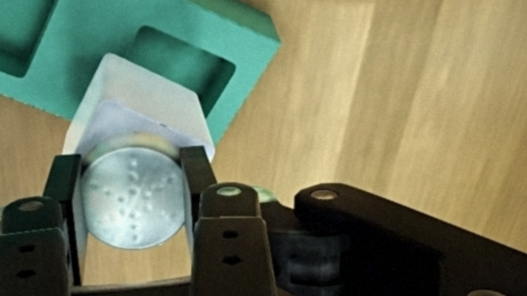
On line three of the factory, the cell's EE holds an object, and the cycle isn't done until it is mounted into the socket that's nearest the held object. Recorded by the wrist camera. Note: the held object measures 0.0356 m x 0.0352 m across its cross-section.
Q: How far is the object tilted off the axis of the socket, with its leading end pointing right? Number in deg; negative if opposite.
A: -1

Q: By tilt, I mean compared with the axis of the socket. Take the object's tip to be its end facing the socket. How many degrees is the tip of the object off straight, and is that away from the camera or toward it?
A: 13°, away from the camera

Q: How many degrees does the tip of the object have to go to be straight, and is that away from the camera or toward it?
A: 13°, toward the camera

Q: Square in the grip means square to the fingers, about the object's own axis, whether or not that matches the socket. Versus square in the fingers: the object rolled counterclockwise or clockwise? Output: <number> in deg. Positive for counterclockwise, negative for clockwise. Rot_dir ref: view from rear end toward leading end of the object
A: -30

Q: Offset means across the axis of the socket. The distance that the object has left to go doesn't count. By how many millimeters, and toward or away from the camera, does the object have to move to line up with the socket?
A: 1.9 mm toward the camera.
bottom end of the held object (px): (131, 115)
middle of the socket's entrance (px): (167, 87)
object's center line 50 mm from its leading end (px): (133, 175)
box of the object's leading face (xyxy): [63, 49, 200, 176]
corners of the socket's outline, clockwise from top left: (141, 22), (239, 65), (190, 144), (97, 108)
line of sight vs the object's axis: 20°
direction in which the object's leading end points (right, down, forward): [-0.07, -0.37, 0.93]
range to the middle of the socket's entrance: 24.9 cm
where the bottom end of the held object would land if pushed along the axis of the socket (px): (131, 93)
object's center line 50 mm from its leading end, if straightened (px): (132, 208)
